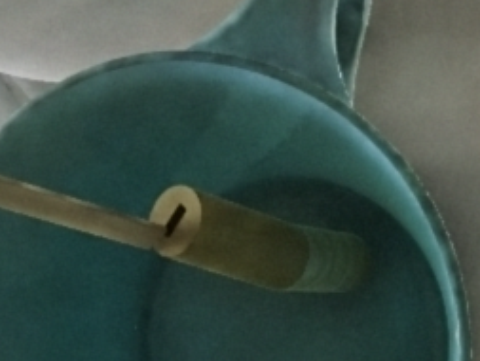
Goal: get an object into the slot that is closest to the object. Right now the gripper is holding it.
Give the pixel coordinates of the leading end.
[156, 237]
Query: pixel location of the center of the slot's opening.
[174, 220]
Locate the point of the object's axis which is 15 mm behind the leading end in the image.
[90, 218]
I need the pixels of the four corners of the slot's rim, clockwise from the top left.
[180, 202], [187, 209], [168, 239], [161, 231]
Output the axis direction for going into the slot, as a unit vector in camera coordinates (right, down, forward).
[0.69, 0.21, 0.69]
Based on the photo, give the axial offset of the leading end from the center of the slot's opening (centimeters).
0.01
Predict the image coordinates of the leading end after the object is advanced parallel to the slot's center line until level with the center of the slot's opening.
[156, 237]
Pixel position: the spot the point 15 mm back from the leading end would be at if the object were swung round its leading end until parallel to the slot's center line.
[88, 216]
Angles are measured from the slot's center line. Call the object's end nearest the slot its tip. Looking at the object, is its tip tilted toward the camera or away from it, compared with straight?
away
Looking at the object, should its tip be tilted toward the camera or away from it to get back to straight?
toward
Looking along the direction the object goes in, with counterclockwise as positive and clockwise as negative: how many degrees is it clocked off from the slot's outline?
-15°
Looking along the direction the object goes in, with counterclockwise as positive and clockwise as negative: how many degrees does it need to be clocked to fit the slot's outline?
15°
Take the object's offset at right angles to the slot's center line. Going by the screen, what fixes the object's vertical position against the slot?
Bring it higher
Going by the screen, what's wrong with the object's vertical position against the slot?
It's low
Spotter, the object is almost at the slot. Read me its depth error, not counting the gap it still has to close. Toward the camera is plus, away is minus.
-2.7 mm
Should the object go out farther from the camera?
No
